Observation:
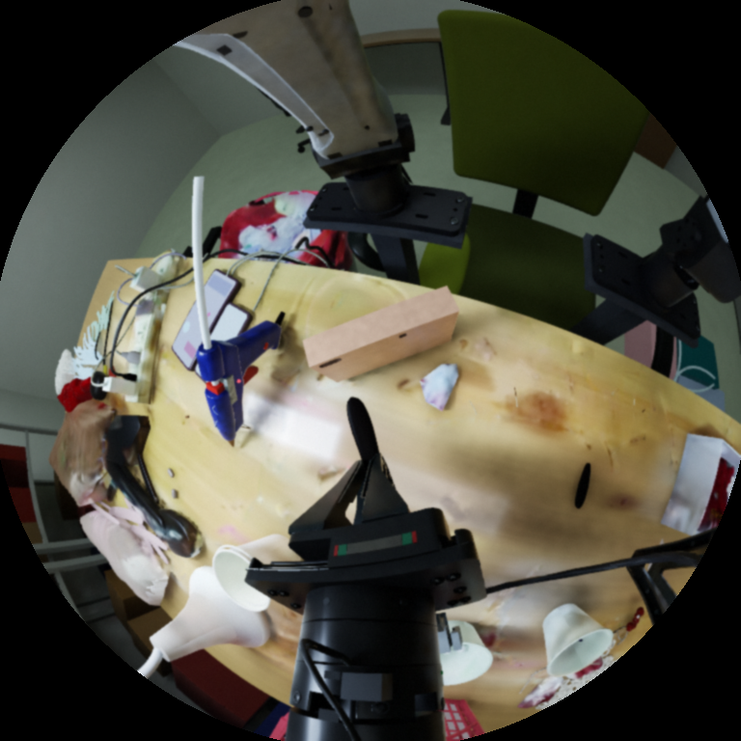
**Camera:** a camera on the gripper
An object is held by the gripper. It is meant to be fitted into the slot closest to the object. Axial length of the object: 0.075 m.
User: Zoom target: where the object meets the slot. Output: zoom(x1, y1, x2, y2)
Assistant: zoom(270, 310, 430, 470)
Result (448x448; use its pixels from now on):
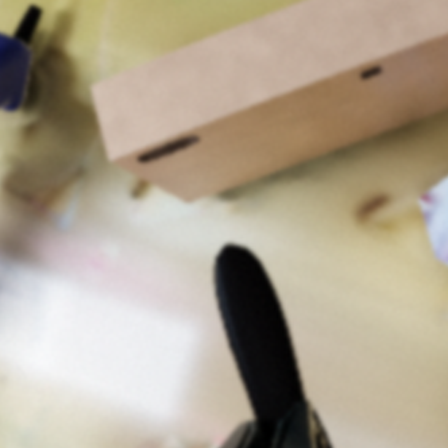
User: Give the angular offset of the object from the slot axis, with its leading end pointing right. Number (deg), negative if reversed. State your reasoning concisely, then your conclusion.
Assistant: Leading end at (229, 244)
30 mm back along its center line: (263, 356)
If it were straight, that would be at (265, 356)
The difference has a component of 1.6 px left
At about 3.99 px/mm, that's 1.6 / 3.99 = 0.4 mm
Its rear end leans asin(0.4 / 30) = 1° that way, so its leading end points right
Answer: 1
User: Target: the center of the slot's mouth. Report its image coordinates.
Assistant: (168, 149)
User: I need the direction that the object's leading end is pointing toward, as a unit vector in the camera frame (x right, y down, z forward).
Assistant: [-0.29, -0.93, 0.22]
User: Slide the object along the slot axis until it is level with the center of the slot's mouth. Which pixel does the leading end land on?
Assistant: (196, 136)
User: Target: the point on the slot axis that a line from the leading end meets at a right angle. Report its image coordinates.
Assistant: (199, 256)
